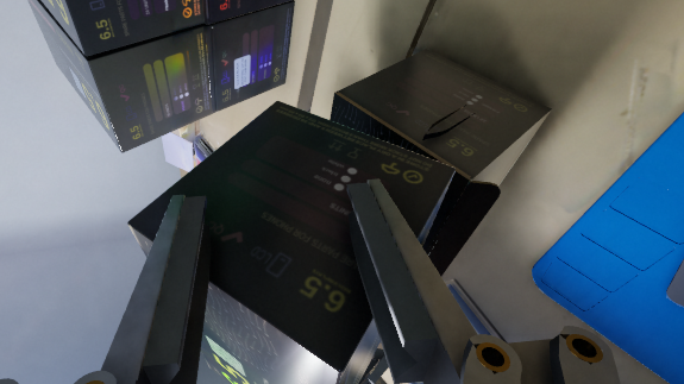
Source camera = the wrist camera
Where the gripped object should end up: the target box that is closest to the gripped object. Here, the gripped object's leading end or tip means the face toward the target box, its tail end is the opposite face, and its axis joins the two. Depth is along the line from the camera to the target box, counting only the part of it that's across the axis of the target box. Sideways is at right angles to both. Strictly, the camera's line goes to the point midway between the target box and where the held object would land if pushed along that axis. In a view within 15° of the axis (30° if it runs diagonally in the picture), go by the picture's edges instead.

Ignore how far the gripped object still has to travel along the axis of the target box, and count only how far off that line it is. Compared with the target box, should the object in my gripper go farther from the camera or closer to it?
It should go farther from the camera.

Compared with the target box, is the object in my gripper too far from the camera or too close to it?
It's too close to the camera.

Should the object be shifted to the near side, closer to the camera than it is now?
No

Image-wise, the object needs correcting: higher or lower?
Lower

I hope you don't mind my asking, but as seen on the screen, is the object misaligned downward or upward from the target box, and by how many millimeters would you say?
Upward, 3 mm

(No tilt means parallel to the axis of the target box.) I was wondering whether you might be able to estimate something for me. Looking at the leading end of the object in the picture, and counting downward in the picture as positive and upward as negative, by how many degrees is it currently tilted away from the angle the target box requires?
-15°

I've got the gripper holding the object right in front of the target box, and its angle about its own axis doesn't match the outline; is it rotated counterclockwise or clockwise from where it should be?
It's rotated 4° counterclockwise from where it should be.

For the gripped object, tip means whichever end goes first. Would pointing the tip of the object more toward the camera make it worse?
No

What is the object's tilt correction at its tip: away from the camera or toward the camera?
The tip needs 4° toward the camera.
